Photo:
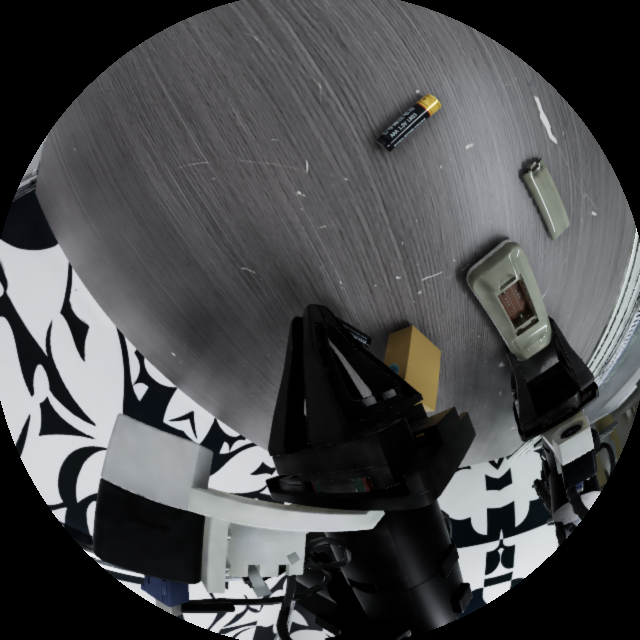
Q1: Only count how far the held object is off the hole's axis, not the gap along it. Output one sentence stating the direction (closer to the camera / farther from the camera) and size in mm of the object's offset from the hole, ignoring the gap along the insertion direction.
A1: The object is 10 mm farther from the camera.
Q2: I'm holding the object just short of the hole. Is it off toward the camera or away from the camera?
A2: It's off away from the camera.
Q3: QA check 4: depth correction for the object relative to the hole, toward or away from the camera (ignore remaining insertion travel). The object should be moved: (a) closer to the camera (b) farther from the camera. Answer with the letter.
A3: a
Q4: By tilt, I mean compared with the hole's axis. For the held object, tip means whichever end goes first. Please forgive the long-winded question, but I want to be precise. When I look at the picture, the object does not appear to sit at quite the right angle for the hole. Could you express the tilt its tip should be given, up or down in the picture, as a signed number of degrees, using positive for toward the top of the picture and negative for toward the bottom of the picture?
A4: -4.3°
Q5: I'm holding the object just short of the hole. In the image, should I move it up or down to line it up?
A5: down
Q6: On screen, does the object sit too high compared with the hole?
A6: Yes
